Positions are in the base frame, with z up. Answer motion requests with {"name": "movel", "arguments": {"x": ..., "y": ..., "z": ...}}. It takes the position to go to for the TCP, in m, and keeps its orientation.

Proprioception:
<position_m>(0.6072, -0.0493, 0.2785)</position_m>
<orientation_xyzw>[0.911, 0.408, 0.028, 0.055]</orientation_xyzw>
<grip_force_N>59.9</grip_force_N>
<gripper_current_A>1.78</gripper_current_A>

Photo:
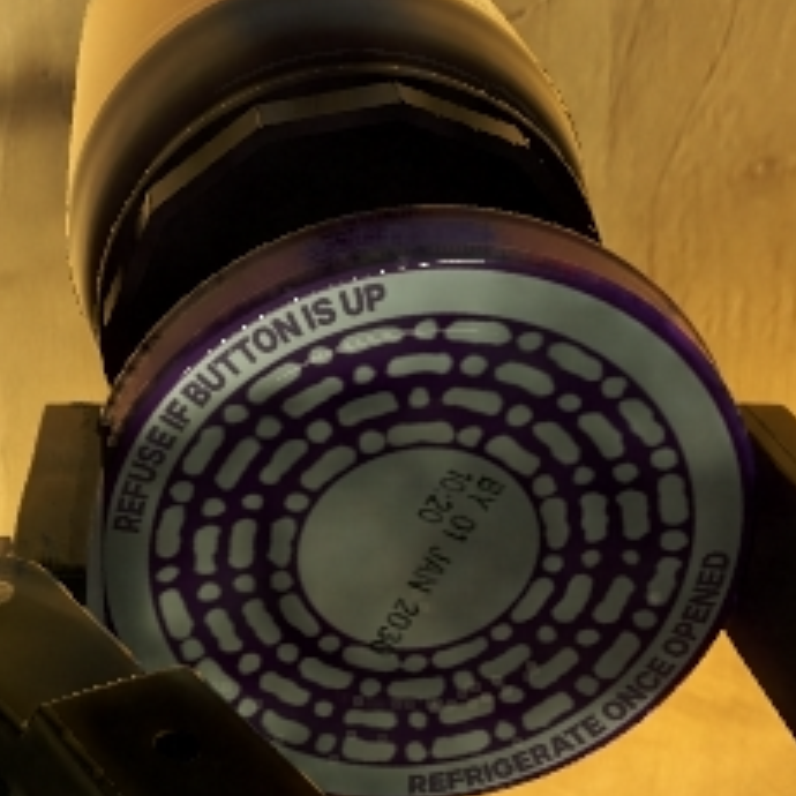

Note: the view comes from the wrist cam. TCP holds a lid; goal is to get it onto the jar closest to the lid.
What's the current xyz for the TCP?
(0.6072, -0.0493, 0.2785)
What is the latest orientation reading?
[0.911, 0.408, 0.028, 0.055]
